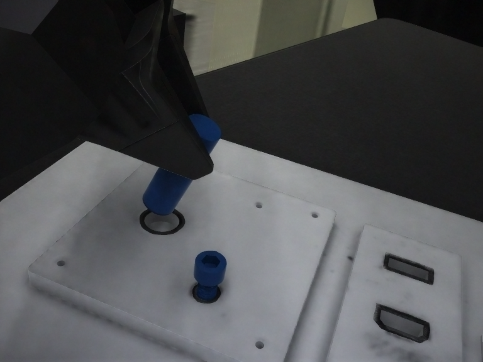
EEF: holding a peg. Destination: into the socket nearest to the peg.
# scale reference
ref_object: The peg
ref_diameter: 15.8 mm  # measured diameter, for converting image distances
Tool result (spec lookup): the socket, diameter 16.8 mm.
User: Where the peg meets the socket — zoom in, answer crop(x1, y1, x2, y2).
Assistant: crop(70, 90, 250, 270)
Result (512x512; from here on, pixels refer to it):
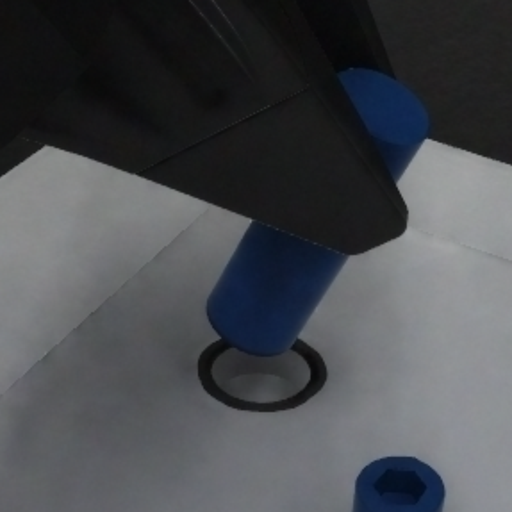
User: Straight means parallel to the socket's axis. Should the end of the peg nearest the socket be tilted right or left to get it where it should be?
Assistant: right
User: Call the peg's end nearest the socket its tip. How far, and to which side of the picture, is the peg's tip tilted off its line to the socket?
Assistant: 20° to the left
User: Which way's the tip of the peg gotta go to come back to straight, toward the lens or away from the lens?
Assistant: Toward
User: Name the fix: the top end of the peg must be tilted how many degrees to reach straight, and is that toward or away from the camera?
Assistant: 8 degrees away from the camera
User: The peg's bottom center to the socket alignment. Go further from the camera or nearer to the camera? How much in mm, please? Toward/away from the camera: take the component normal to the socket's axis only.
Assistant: 3.0 mm further
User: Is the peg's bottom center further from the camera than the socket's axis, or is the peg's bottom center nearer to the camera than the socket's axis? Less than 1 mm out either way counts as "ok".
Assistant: nearer
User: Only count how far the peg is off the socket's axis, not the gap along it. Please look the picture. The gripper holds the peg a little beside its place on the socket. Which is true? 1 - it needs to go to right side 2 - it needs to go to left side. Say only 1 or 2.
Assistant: 1
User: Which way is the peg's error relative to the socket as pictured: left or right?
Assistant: Left
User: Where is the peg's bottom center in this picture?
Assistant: (250, 320)
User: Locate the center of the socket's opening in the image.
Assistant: (261, 370)
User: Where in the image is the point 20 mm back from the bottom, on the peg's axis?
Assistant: (300, 239)
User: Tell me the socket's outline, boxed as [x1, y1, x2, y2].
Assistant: [211, 339, 310, 402]
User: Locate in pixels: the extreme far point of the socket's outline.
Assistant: (262, 339)
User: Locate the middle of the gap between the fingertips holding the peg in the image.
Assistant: (381, 197)
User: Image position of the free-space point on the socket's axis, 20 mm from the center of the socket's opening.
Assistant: (267, 276)
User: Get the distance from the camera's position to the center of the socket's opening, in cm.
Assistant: 24.2 cm
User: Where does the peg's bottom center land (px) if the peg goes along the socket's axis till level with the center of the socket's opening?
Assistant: (247, 381)
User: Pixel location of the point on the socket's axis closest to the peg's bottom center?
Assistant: (265, 310)
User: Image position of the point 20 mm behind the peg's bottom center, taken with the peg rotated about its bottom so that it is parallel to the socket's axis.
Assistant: (256, 220)
